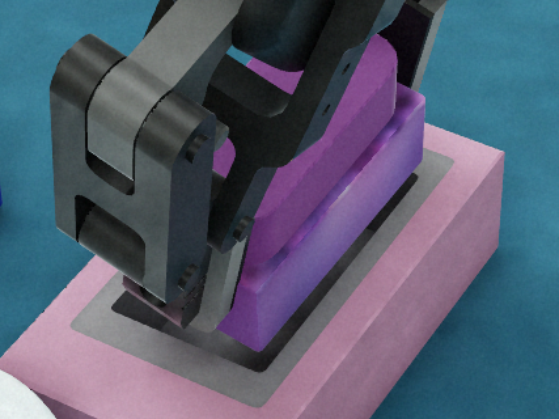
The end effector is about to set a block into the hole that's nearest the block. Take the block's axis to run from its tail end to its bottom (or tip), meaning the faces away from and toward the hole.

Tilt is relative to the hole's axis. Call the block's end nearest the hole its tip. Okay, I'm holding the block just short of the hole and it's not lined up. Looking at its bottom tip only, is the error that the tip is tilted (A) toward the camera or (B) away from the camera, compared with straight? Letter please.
B
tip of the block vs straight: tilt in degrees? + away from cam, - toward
+8°
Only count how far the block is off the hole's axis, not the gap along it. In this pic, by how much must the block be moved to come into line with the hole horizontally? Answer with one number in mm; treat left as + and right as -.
+3.0 mm
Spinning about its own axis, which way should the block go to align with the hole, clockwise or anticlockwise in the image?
It should go anticlockwise.
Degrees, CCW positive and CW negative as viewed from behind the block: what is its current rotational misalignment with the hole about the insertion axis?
-4°
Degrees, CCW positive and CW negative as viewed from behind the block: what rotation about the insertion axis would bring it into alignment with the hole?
4°
